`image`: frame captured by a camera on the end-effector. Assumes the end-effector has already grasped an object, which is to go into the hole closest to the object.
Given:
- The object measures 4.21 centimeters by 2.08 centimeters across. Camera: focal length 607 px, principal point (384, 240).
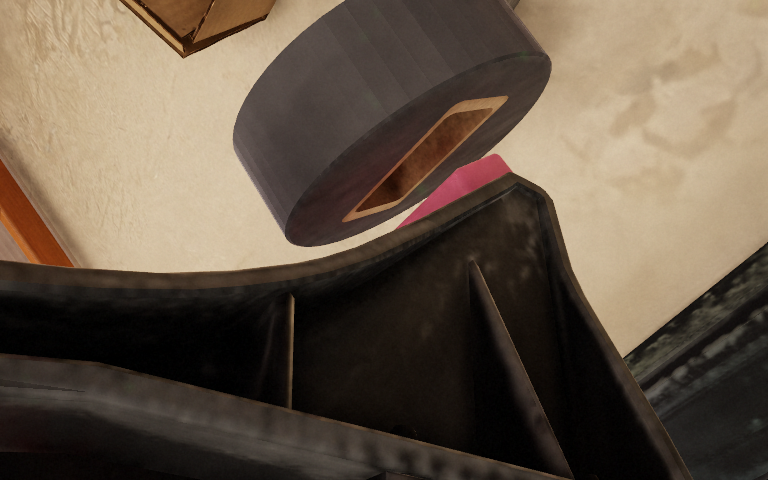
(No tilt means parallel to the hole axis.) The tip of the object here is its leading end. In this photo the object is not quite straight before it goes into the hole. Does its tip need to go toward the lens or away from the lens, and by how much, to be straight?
Away from the lens, 2.5°
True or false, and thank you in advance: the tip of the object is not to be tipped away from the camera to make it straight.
False
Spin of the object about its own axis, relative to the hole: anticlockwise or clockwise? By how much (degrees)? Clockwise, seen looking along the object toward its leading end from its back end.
Anticlockwise, 3.4°
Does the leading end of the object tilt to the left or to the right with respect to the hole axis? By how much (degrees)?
Left, 2.5°
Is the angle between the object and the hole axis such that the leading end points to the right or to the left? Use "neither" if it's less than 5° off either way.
neither
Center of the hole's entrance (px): (421, 162)
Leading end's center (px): (429, 205)
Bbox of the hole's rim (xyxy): [351, 106, 496, 214]
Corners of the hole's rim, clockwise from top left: (450, 113), (496, 106), (399, 199), (351, 214)
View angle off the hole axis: 74.6°
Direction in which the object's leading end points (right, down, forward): [-0.57, -0.80, 0.16]
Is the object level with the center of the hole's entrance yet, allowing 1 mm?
No
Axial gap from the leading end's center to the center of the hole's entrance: 10.9 mm
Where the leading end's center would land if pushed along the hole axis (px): (406, 171)
